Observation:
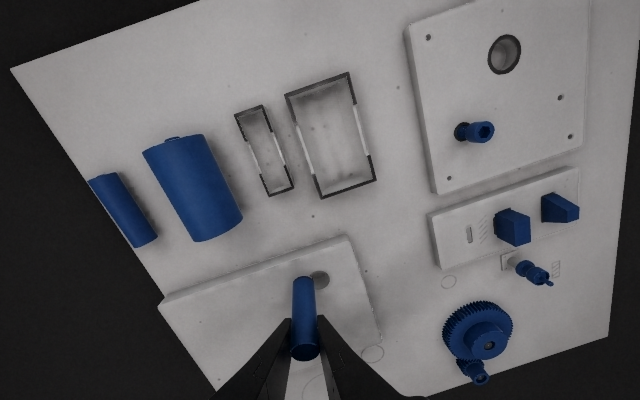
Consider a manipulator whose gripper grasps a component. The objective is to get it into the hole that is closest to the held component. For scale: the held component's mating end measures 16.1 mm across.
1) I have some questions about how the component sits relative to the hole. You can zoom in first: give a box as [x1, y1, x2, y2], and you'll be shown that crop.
[250, 250, 370, 370]
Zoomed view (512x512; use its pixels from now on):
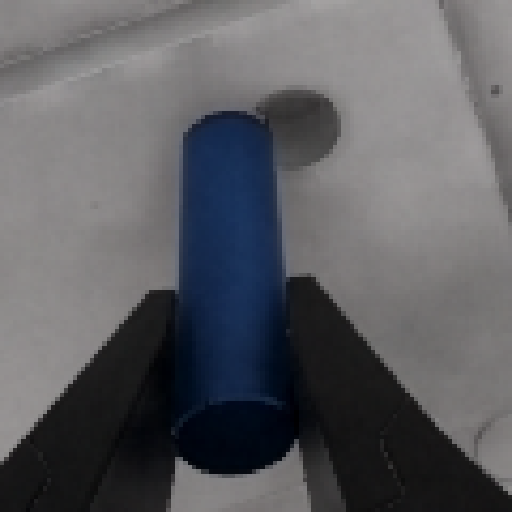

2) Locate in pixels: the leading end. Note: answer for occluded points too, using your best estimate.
(228, 144)

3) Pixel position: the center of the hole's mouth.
(293, 129)

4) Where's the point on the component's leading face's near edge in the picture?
(224, 108)

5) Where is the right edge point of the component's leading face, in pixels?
(274, 139)

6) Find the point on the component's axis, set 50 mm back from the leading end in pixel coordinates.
(236, 439)

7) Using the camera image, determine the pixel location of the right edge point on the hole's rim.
(340, 125)

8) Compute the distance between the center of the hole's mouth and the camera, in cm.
18.1 cm

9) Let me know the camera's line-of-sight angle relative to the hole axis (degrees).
37 degrees

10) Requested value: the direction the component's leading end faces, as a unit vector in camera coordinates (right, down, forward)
[-0.09, -0.41, 0.91]

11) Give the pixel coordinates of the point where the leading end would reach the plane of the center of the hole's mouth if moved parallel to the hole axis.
(227, 133)

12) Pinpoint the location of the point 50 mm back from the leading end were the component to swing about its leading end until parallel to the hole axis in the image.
(235, 405)

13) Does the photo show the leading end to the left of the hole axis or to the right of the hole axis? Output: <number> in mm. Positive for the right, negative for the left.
-12

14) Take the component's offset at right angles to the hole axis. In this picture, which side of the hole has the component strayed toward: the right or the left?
It has strayed toward the left.

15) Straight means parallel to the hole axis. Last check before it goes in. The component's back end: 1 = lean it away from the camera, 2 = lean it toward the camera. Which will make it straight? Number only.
2

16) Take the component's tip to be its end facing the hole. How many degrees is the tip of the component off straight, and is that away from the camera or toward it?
7°, toward the camera
